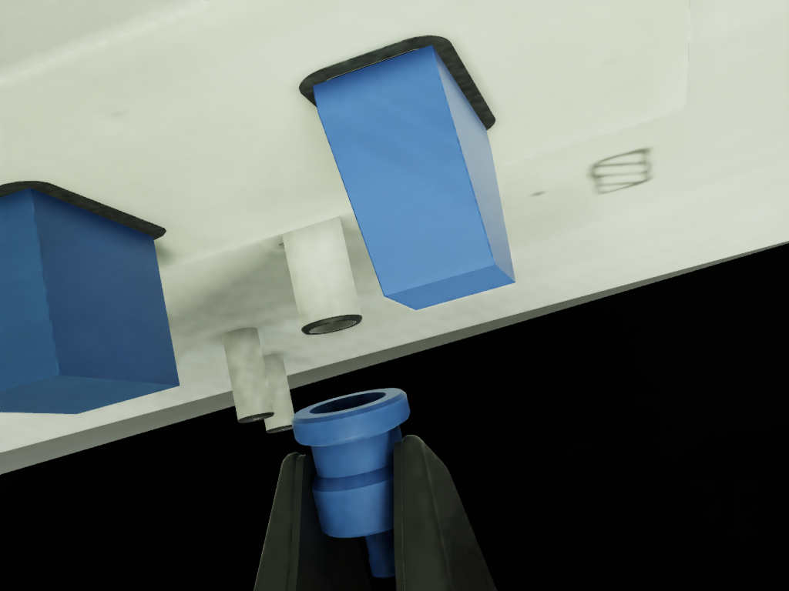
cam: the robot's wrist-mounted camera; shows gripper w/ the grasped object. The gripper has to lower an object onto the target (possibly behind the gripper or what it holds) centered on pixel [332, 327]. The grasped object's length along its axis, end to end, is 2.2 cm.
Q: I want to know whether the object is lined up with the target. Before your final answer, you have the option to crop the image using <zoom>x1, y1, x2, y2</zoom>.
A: <zoom>170, 181, 580, 591</zoom>
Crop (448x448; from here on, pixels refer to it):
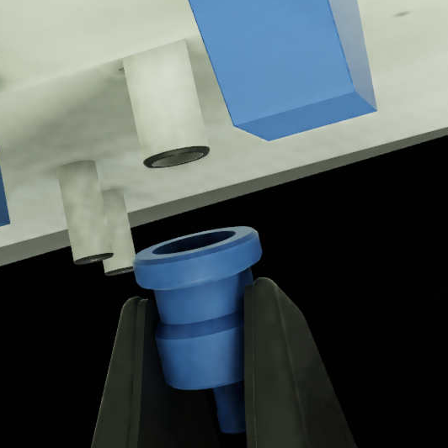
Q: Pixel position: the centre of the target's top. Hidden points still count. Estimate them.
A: (177, 159)
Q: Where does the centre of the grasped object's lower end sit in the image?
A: (193, 242)
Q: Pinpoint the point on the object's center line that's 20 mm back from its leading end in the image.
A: (232, 410)
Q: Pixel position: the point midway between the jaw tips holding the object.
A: (221, 304)
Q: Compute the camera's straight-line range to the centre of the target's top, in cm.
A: 12.9 cm
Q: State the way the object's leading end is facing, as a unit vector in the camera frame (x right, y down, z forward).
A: [-0.22, -0.97, -0.06]
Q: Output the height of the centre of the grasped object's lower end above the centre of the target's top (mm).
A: 11.3 mm
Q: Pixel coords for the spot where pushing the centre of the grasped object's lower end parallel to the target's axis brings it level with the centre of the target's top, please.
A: (173, 147)
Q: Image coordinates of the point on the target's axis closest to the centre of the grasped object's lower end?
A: (196, 249)
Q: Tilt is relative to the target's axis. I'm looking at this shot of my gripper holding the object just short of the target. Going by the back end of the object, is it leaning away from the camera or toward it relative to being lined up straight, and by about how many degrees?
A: Away from the camera, 15°
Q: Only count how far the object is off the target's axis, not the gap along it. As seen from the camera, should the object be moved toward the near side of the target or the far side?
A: far
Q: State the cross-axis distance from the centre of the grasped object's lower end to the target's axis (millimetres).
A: 8.6 mm
